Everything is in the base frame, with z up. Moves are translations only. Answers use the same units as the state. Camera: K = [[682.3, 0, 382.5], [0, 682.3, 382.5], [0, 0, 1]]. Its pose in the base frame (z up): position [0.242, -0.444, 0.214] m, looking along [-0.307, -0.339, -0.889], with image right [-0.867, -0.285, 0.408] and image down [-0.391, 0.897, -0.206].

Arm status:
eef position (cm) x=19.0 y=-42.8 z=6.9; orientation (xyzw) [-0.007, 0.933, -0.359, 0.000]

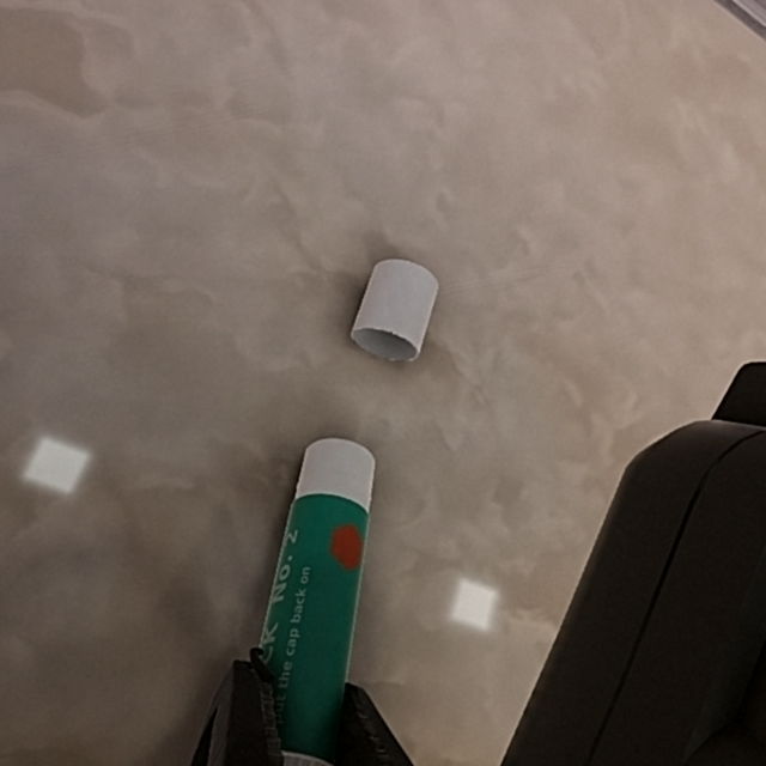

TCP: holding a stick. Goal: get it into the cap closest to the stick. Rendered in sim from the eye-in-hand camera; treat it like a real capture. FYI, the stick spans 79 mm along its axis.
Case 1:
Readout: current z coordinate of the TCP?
6.9 cm
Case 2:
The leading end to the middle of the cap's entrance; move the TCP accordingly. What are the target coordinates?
x=18.8 y=-46.2 z=6.8
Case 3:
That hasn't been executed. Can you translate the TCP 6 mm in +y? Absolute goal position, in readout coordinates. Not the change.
x=19.0 y=-42.2 z=6.9
